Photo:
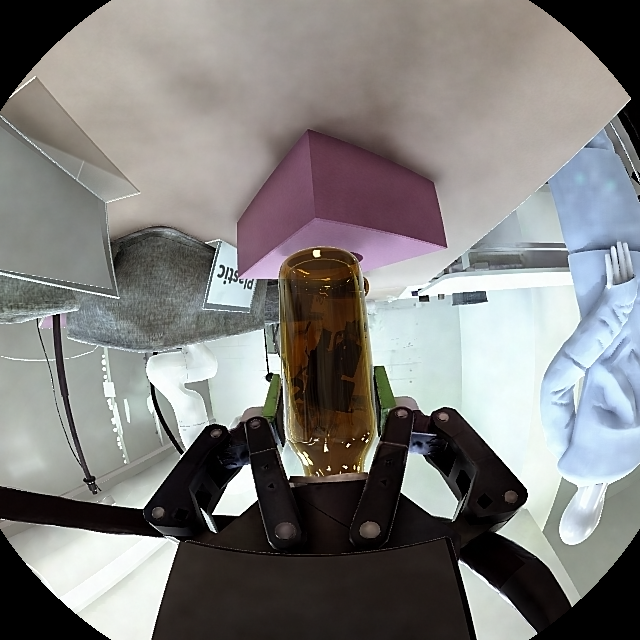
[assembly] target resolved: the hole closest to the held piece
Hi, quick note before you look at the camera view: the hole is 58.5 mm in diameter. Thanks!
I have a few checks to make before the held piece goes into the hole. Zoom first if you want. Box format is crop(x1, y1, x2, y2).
crop(80, 170, 470, 560)
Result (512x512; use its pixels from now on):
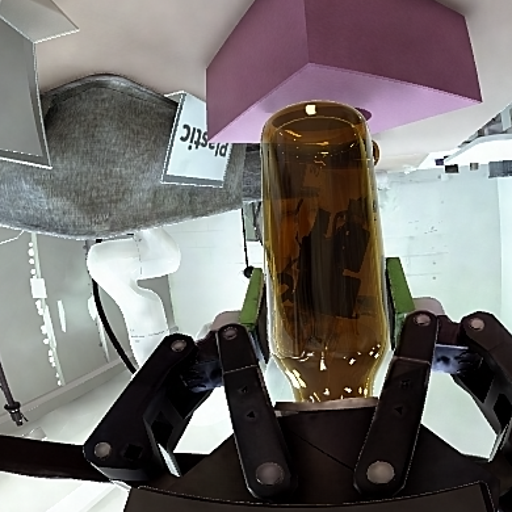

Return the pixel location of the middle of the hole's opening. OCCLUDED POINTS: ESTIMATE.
(321, 120)

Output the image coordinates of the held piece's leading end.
(314, 124)

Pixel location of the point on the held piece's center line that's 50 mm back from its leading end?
(321, 224)

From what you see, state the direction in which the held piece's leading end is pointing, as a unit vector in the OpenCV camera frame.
[-0.07, -0.96, 0.28]

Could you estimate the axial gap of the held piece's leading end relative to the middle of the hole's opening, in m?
0.0092 m

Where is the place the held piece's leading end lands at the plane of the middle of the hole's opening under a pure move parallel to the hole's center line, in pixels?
(313, 106)

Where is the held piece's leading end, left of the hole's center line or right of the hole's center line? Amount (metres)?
left, 0.0041 m

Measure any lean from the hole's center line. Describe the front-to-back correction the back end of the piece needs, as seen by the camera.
Leaning away from the camera

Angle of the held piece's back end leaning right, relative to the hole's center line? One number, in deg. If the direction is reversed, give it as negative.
0

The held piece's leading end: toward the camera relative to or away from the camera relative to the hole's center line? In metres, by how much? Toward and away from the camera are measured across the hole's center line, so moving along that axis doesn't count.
Unclear from this view: probably between 0.0350 m toward and 0.0210 m toward. A closer look or another angle would help.
